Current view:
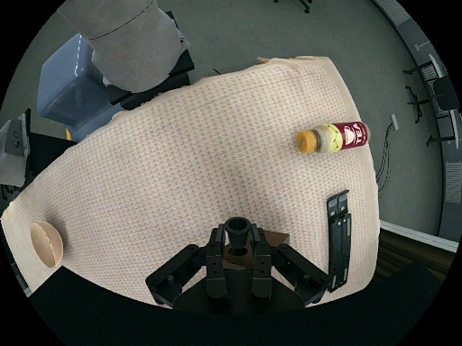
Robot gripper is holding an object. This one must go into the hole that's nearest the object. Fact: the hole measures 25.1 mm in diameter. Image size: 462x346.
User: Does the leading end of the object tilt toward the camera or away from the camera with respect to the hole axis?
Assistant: away
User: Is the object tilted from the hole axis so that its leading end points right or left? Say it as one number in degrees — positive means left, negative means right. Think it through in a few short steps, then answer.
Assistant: Leading end at (238, 243)
30 mm back along its center line: (237, 224)
If it were straight, that would be at (238, 220)
The difference has a component of 0.4 px left
At about 0.89 px/mm, that's 0.4 / 0.89 = 0.4 mm
Its tail end leans asin(0.4 / 30) = 1° that way, so its leading end points right
=> -1
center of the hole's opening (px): (237, 251)
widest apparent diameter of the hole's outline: 20 px
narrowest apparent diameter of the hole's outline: 9 px
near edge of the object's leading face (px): (238, 249)
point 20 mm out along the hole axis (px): (237, 237)
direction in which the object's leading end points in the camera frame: [0.04, 0.93, 0.36]
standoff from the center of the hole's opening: 14.2 mm
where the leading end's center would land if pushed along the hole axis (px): (238, 253)
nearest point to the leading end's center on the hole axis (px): (237, 241)
